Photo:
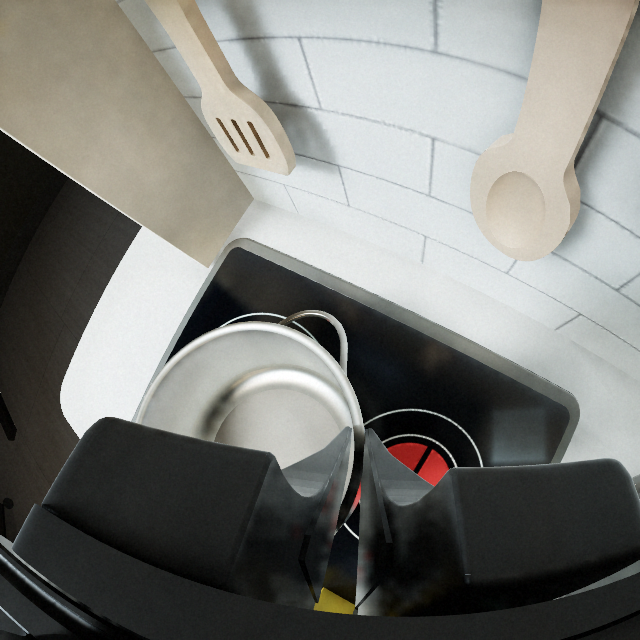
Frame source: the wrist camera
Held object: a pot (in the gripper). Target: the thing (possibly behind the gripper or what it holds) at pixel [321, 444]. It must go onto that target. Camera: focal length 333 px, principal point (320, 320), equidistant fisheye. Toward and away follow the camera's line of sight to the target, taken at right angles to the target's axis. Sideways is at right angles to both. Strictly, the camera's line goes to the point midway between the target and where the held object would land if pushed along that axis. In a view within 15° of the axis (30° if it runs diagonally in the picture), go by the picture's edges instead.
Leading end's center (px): (272, 458)
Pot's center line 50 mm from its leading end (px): (226, 444)
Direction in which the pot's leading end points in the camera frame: [0.29, 0.48, 0.83]
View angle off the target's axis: 15 deg
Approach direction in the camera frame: [0.24, 0.26, 0.94]
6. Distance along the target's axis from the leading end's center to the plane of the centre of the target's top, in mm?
Can't tell exactly from nearly end-on: about 9 to 31 mm. A look from the side would settle it.
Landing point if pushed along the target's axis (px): (284, 454)
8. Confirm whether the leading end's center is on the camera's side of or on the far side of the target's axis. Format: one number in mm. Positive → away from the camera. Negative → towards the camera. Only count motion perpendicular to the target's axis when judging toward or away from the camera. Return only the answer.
24.9
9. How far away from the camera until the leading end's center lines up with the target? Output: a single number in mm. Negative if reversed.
-24.9
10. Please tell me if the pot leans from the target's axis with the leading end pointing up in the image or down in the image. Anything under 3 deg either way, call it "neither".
Down
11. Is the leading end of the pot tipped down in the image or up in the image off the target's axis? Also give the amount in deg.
Down, 14 deg
